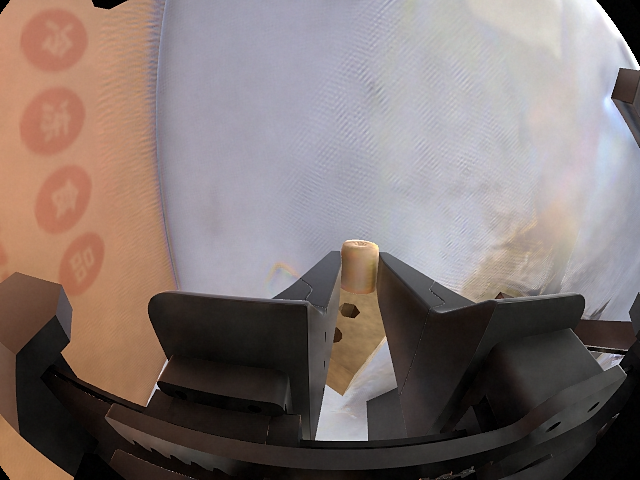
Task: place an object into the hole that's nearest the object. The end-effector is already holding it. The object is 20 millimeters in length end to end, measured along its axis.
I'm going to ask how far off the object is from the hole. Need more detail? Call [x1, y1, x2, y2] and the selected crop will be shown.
[260, 200, 450, 390]
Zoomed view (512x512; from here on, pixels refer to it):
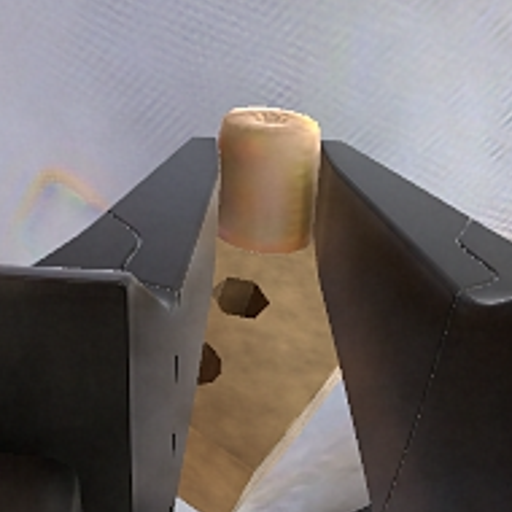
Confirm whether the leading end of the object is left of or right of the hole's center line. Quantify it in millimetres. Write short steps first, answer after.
Leading end at [261, 234], hole at [178, 355]
Gap along the axis ≈ 35.1 mm
Pushed straight in, it lands at [212, 371]
Its miss has a component of 37.3 px right
Scale that way ≈ 5.29 px/mm
Offset = 37.3 / 5.29 = 7.1 mm
Final answer: right, 7.1 mm
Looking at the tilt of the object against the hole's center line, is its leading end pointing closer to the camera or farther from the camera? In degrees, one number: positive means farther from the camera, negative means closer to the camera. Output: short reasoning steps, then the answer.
If it were straight, the object would be seen about 52° from end-on
It's seen about 59° from end-on
Its back end leans 59 - 52 = 7° farther from the camera, so its leading end points closer to the camera
Final answer: -7
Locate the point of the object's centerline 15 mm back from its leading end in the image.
[268, 147]
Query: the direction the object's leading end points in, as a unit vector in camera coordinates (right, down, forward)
[-0.01, 0.93, 0.36]
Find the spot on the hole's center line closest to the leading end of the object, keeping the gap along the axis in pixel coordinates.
[220, 216]
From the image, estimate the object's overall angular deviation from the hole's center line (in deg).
14 degrees
